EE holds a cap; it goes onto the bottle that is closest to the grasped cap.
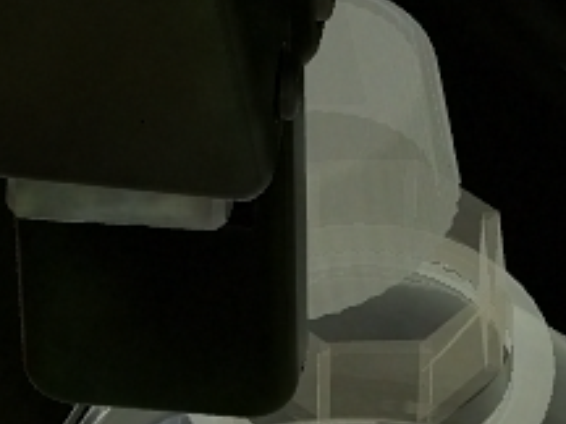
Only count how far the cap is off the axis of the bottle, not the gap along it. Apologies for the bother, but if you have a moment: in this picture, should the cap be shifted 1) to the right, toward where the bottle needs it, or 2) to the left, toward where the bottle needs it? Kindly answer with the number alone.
1

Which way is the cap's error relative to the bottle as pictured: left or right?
Left

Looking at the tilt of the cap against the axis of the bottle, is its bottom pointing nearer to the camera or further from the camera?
nearer

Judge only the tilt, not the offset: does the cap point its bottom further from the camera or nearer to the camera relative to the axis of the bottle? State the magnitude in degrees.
6° nearer

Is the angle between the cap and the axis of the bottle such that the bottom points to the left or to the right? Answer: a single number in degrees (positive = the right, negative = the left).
9

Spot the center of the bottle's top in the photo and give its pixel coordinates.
[369, 253]

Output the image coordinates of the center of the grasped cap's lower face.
[284, 209]

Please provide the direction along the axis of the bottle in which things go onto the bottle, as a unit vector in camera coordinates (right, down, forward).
[-0.03, 0.69, 0.73]

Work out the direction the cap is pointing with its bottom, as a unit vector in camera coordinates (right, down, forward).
[0.13, 0.75, 0.65]

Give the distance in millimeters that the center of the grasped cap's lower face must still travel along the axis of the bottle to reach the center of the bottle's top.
5.0 mm

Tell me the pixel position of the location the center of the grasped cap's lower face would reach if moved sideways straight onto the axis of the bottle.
[370, 211]

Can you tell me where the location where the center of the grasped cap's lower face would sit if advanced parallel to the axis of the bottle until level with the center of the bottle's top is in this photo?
[283, 251]
